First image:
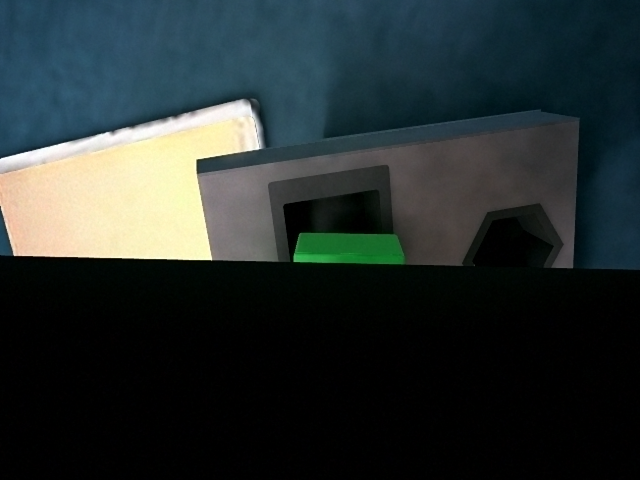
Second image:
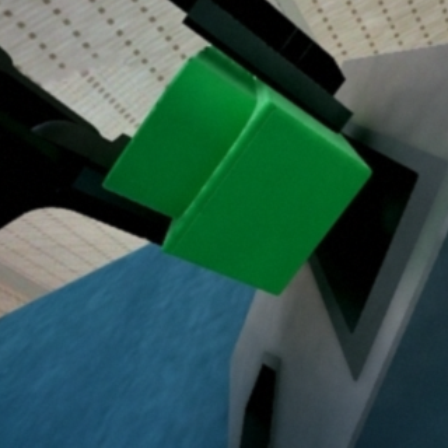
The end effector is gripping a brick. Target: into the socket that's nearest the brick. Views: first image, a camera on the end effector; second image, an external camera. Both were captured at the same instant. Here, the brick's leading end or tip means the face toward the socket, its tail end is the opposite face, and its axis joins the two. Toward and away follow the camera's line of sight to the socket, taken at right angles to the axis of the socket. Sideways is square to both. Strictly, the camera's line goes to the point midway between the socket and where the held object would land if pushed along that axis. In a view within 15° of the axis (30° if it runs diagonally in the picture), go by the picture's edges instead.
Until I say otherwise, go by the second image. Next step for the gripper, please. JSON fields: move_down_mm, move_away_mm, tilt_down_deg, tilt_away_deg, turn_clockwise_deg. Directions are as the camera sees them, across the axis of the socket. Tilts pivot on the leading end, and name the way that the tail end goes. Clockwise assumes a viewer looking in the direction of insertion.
{"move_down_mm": 3.4, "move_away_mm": -9.6, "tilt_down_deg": 13, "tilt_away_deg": 6, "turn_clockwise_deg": -7}

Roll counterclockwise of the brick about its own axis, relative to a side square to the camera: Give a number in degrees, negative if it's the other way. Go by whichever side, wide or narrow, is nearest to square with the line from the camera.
-13.7

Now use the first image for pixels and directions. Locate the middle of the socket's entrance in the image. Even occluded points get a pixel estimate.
[340, 285]

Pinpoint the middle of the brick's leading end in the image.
[345, 323]

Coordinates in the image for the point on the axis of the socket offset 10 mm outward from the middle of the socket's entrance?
[347, 296]

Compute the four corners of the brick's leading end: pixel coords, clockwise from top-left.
[298, 232], [397, 234], [388, 407], [298, 404]

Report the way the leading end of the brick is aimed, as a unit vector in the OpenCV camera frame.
[0.03, -0.28, 0.96]

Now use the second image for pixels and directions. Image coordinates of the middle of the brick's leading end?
[303, 179]

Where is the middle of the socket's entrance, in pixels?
[342, 204]

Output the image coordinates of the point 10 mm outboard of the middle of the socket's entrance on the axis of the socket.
[304, 193]

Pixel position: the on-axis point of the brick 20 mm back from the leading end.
[232, 137]

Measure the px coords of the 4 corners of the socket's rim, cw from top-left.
[336, 129], [419, 174], [351, 336], [301, 221]

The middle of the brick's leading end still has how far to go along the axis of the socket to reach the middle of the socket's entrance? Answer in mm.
9.2 mm

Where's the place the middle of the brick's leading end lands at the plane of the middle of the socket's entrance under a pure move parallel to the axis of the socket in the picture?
[335, 189]

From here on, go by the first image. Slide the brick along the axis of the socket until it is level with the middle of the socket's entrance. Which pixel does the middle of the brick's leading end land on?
[339, 312]

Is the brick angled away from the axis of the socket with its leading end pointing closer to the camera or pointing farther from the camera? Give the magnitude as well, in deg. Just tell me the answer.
8.1 degrees farther
